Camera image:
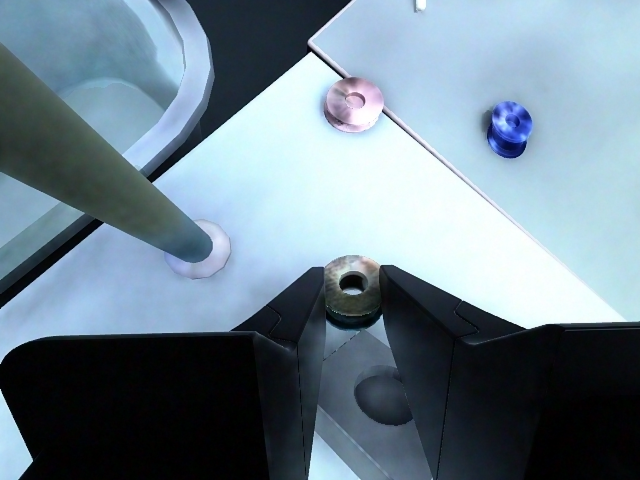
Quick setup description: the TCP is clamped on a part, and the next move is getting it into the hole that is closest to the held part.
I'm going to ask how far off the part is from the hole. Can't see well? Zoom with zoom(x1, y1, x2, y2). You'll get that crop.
zoom(230, 240, 470, 480)
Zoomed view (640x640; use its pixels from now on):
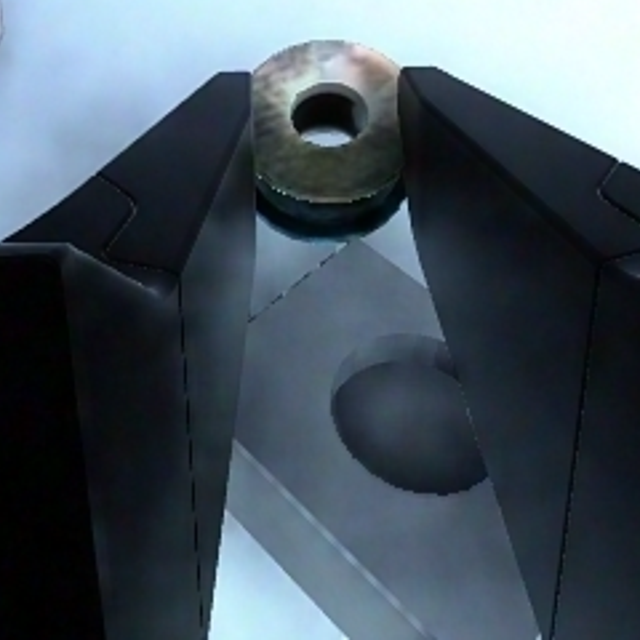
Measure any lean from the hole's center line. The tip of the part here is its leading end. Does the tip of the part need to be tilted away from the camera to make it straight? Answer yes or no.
no
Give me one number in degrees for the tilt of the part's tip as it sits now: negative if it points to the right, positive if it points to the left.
-2.6°
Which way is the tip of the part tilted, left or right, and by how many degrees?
Right, 2.6 degrees
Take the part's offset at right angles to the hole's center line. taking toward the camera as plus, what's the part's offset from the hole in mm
-8.0 mm
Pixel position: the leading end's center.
[324, 164]
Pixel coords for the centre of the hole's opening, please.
[418, 407]
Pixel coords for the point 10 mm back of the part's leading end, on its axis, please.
[322, 122]
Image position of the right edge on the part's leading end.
[412, 180]
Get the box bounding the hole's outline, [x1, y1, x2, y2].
[329, 333, 509, 494]
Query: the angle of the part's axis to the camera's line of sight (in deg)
29.6 degrees
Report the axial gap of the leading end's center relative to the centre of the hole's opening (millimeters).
33.2 mm
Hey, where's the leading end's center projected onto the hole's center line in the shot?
[459, 240]
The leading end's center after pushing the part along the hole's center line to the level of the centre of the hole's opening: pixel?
[304, 329]
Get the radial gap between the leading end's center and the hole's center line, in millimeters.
19.4 mm
